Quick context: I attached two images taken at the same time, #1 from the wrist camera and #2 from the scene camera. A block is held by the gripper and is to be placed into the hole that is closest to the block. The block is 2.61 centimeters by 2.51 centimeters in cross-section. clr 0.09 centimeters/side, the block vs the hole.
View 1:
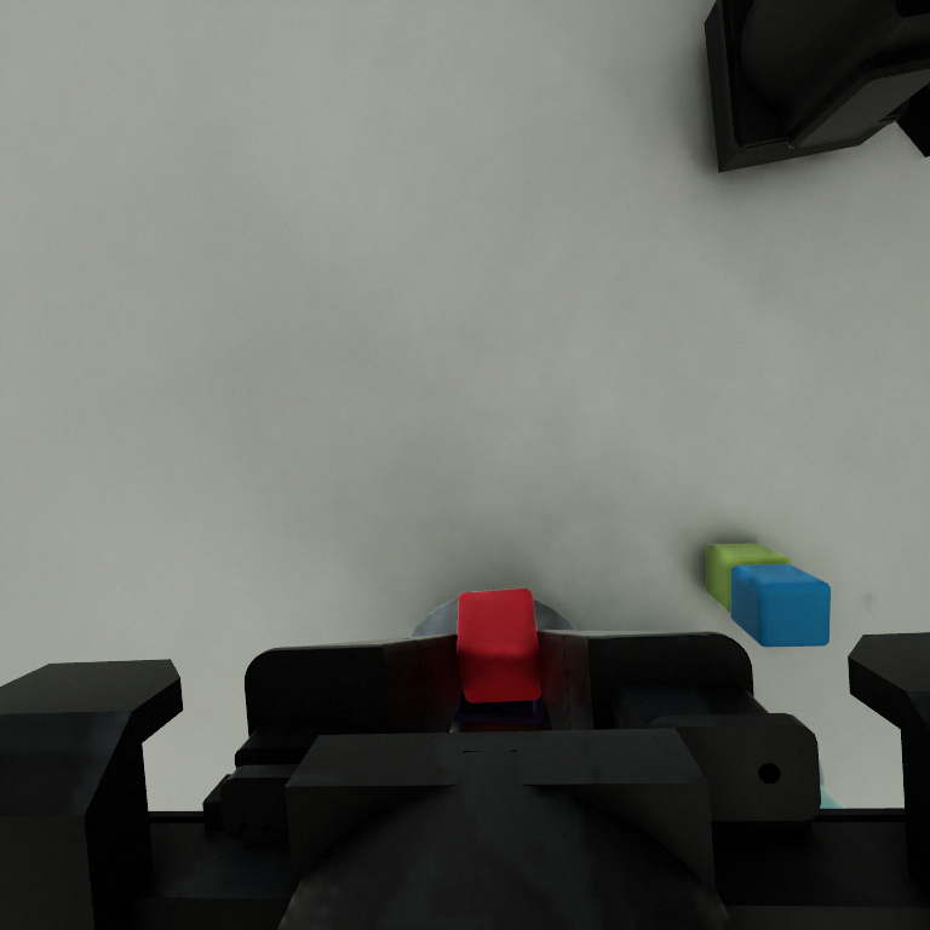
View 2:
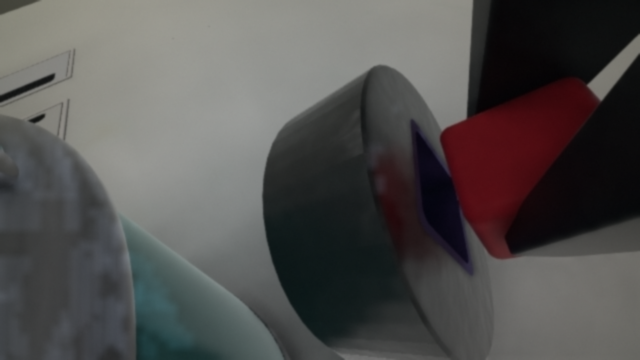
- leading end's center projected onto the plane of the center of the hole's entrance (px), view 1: [501, 675]
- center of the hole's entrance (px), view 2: [442, 196]
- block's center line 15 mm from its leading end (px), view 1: [498, 641]
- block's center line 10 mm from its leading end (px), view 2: [511, 182]
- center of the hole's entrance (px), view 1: [496, 674]
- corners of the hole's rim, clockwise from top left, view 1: [461, 637], [532, 640], [537, 716], [455, 712]
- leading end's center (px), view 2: [463, 196]
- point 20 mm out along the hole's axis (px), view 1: [496, 641]
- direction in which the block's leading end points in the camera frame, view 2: [-0.79, 0.34, 0.51]
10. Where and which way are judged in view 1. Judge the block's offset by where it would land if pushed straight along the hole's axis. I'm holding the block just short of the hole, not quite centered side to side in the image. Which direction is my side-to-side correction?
Leftward.
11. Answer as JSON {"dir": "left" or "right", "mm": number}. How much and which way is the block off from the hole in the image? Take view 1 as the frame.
{"dir": "right", "mm": 1.8}
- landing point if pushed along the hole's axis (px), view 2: [442, 201]
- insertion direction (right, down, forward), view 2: [-0.75, 0.30, 0.59]
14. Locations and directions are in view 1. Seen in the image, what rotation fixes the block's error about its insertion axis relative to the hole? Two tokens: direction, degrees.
clockwise 3
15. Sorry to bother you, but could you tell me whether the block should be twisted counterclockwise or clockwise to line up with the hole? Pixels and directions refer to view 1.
Clockwise
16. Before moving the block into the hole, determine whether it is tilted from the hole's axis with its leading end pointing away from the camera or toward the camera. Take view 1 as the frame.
toward
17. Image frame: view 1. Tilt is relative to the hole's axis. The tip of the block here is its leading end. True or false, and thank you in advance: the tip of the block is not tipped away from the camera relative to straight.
True
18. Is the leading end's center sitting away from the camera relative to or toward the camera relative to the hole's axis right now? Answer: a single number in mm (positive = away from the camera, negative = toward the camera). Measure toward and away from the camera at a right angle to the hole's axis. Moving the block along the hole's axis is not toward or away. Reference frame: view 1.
-0.4
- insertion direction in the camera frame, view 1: [0.03, 0.80, 0.59]
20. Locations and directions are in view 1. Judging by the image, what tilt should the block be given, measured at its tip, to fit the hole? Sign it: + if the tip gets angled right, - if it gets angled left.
-5°
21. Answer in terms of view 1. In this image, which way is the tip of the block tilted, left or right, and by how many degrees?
Right, 5 degrees
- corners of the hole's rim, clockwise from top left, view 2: [414, 126], [454, 182], [470, 266], [423, 218]
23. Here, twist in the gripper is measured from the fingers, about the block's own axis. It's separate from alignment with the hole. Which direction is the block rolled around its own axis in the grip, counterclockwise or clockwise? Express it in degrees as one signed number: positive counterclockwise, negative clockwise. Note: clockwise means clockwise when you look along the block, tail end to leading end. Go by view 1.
1
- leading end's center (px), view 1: [501, 668]
